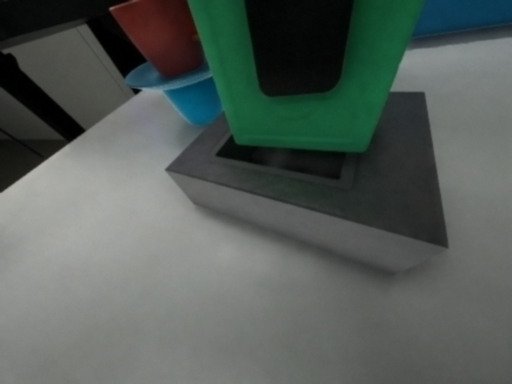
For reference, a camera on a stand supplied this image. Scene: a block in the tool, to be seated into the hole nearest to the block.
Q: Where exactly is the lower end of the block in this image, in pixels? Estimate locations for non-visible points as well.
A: [303, 115]
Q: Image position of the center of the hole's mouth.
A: [289, 127]
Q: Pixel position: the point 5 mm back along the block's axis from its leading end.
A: [304, 105]
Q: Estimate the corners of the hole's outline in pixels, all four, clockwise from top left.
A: [261, 99], [360, 101], [342, 181], [213, 155]
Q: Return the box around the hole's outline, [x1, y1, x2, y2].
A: [213, 99, 360, 181]
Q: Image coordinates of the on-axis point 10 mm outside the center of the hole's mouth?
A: [289, 108]
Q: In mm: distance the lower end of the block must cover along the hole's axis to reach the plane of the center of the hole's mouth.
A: 2.2 mm
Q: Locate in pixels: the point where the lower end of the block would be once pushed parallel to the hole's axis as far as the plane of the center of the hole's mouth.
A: [303, 120]
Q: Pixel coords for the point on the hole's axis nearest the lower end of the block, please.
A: [289, 123]
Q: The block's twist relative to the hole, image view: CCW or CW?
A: CCW
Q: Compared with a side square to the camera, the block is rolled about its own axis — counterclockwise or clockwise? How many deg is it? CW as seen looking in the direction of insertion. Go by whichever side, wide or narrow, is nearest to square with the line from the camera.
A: 10.8° clockwise
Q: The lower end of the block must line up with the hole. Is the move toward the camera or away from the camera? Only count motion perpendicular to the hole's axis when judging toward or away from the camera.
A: Toward
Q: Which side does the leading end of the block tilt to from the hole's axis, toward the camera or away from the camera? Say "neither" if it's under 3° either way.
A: neither
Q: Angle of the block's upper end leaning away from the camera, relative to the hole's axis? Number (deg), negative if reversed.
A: 0.7
